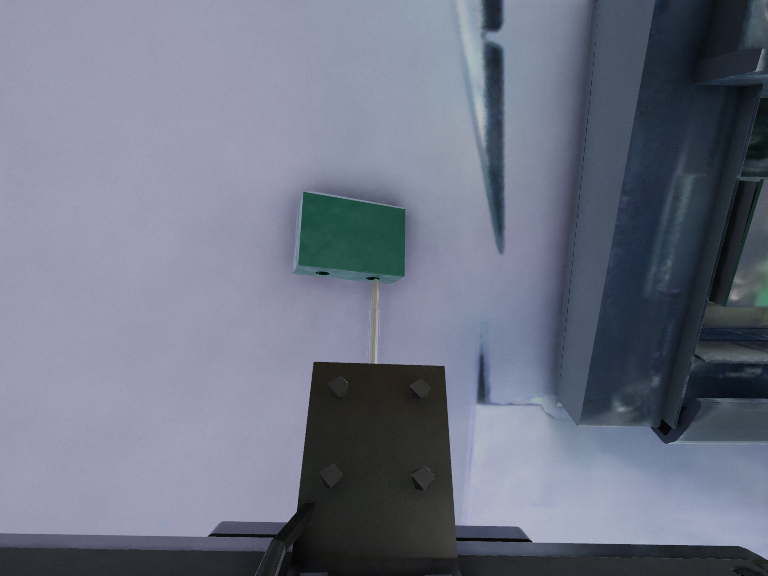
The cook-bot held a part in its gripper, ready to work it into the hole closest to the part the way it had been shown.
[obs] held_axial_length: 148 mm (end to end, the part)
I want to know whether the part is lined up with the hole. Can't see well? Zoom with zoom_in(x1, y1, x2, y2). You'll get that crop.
zoom_in(330, 250, 430, 350)
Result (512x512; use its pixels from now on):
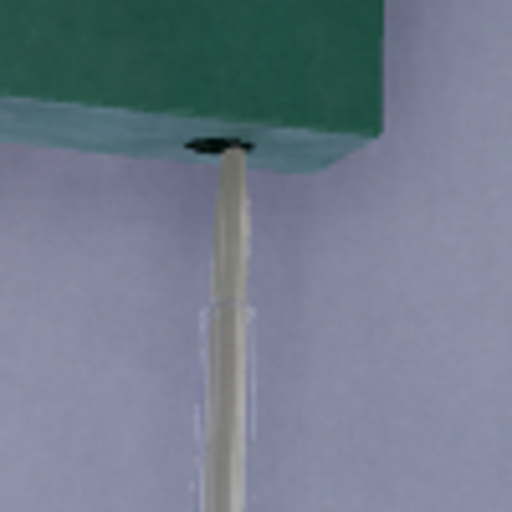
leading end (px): (233, 152)
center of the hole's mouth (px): (220, 146)
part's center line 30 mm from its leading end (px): (223, 467)
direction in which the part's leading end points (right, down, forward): [0.02, -0.91, 0.42]
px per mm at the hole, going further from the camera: 2.6
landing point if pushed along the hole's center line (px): (234, 141)

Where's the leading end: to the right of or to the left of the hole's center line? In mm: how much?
right, 1.3 mm

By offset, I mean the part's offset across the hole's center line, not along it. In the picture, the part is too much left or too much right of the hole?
Too much right

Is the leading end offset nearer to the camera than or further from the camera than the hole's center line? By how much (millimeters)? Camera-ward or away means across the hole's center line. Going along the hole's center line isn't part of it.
nearer, 2.0 mm

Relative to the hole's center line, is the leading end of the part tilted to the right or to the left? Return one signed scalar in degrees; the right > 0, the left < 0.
0

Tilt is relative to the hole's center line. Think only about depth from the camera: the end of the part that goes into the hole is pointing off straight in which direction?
Away from the camera

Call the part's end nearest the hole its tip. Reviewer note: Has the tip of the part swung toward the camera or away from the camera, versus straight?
The tip has swung 13° away from the camera.
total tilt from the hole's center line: 13°
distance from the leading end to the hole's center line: 2.4 mm
